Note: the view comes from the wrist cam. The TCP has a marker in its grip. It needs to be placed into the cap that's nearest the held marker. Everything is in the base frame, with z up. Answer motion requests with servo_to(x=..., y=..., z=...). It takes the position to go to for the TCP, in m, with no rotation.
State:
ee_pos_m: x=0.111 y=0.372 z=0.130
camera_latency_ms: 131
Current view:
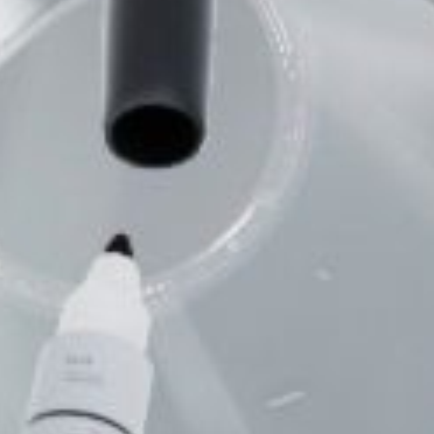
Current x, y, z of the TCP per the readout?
x=0.111 y=0.372 z=0.130
